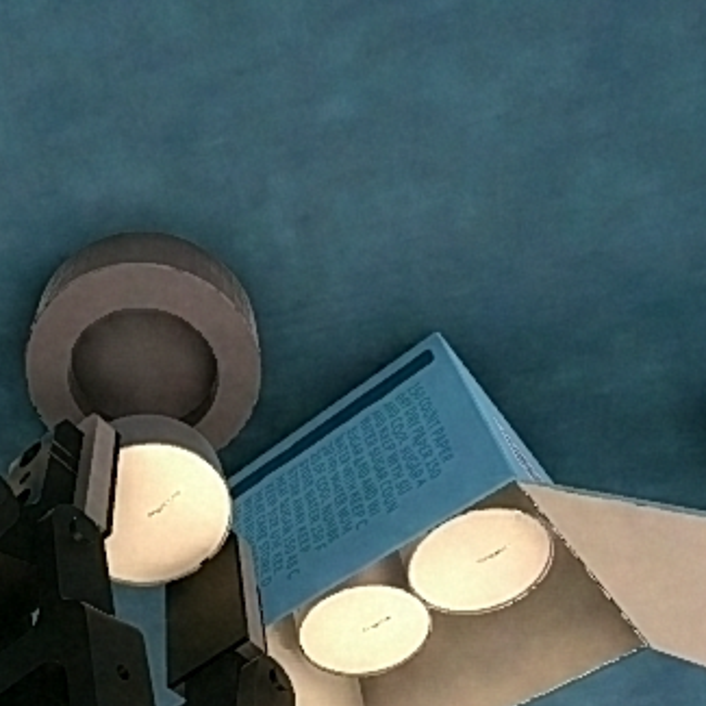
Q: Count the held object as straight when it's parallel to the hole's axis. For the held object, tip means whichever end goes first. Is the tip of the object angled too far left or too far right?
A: Too far left
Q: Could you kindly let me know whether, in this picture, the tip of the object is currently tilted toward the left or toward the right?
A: The tip is tilted toward the left.
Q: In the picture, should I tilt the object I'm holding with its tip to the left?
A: No
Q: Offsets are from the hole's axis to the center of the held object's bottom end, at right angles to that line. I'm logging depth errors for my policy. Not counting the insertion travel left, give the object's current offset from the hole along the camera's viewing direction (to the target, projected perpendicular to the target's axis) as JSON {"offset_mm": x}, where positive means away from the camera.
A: {"offset_mm": 11.3}
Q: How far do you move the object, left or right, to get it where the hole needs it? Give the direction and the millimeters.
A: 2.3 mm left
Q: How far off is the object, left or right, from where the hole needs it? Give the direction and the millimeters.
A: 2.3 mm right
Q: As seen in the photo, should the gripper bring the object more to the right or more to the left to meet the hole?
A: It should bring it more to the left.
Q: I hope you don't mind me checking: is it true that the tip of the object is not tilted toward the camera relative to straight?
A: Yes
